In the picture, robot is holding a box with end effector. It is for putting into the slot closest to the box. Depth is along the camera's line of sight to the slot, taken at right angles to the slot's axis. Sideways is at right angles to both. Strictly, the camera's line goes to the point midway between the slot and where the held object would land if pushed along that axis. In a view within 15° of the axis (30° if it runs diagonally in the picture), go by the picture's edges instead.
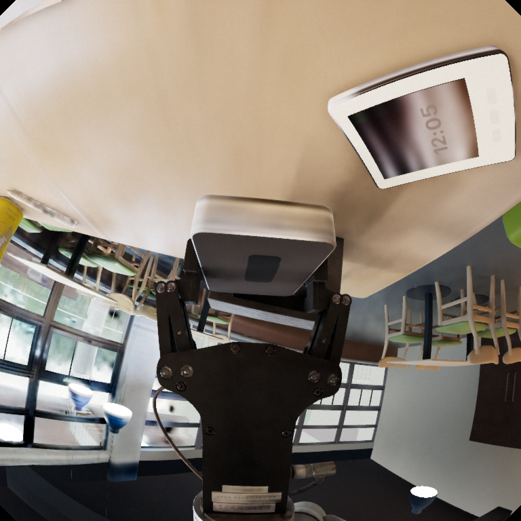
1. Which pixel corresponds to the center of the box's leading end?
x=251, y=282
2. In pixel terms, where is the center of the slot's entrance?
x=276, y=292
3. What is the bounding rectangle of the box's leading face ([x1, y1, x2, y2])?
[212, 268, 288, 296]
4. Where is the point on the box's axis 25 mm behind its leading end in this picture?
x=253, y=271
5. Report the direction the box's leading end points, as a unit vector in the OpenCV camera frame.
[-0.11, 0.37, 0.92]
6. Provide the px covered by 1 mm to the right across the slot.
1.4
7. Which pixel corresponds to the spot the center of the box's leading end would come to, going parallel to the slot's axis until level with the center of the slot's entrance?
x=250, y=283
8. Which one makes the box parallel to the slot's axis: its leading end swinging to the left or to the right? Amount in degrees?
2° left
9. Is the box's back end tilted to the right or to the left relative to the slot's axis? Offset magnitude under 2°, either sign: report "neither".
neither
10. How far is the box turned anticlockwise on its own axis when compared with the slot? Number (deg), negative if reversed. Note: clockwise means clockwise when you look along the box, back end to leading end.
9
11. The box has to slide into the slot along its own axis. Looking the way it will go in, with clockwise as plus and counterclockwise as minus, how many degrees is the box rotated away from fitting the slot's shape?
-9°
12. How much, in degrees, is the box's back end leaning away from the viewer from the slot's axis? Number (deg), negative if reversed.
0
